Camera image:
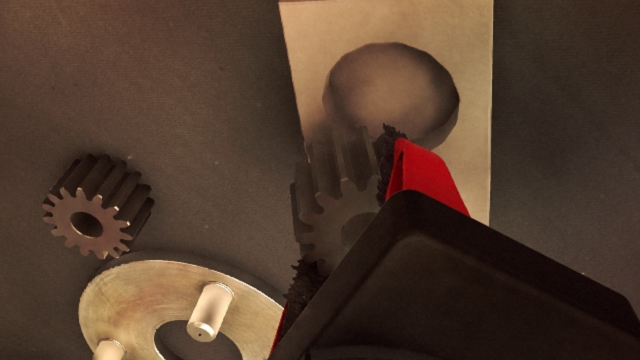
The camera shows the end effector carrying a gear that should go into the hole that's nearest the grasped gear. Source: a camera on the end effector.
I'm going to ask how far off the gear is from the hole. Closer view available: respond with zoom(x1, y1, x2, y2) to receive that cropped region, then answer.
zoom(260, 0, 620, 360)
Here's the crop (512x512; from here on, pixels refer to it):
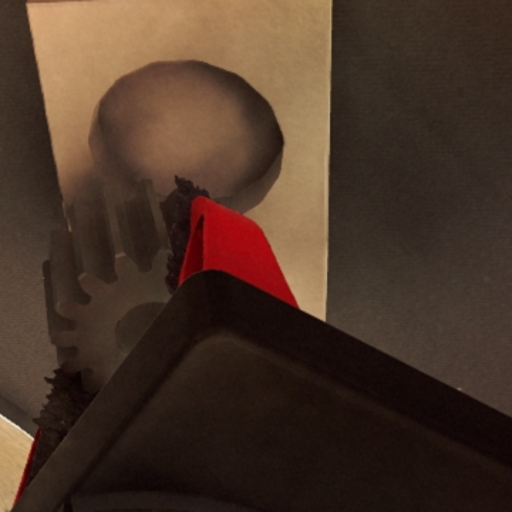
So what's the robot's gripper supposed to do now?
Swing the gear's tail end 17° to the left and 5° further from the camera, pivoting on its leading end. Shift the gear 4.1 mm to the right and 19.8 mm nearer to the camera. Then push it straight in.
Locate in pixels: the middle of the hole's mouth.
[184, 148]
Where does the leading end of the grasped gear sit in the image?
[136, 258]
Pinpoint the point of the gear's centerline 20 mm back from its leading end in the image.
[149, 315]
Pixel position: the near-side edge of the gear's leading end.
[154, 177]
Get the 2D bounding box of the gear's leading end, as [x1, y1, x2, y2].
[42, 177, 229, 329]
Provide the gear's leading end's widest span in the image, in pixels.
188 px
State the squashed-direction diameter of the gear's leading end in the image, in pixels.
149 px
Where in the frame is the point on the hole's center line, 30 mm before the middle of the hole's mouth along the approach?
[164, 227]
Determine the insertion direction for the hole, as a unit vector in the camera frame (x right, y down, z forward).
[0.21, -0.62, 0.76]
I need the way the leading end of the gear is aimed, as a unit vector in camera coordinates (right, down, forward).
[-0.09, -0.59, 0.80]
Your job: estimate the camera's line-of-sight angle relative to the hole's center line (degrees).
33°
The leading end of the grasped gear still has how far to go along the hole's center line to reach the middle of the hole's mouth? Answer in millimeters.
17.8 mm
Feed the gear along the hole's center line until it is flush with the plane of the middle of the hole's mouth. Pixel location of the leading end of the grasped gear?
[149, 212]
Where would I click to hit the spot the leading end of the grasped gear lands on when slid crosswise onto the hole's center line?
[173, 193]
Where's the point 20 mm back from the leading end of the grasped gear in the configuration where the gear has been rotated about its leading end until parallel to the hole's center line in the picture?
[120, 317]
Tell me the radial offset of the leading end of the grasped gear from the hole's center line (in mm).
20.2 mm
